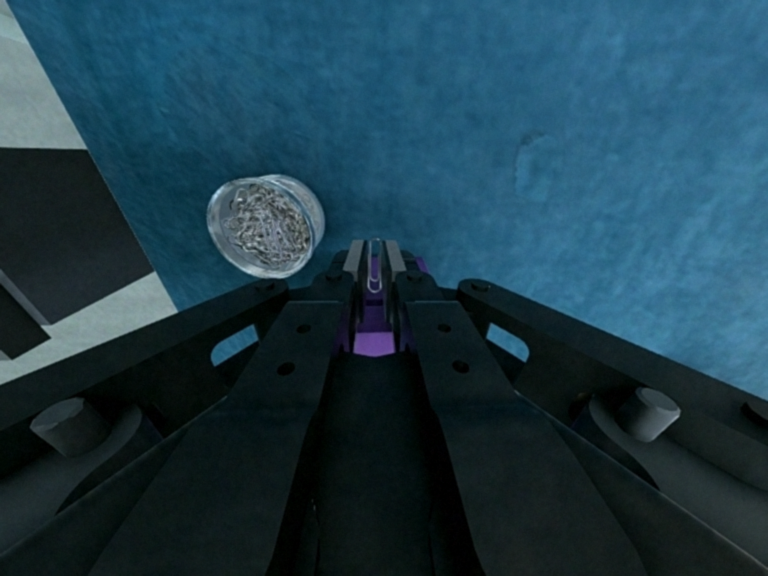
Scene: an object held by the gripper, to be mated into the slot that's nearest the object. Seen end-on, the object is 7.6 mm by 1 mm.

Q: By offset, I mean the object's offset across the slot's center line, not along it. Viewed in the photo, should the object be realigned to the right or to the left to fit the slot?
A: Left

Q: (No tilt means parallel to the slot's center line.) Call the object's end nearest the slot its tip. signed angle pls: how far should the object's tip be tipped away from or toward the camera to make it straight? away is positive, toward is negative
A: +9°

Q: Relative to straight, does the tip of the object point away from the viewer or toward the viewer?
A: toward

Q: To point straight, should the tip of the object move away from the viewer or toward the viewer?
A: away
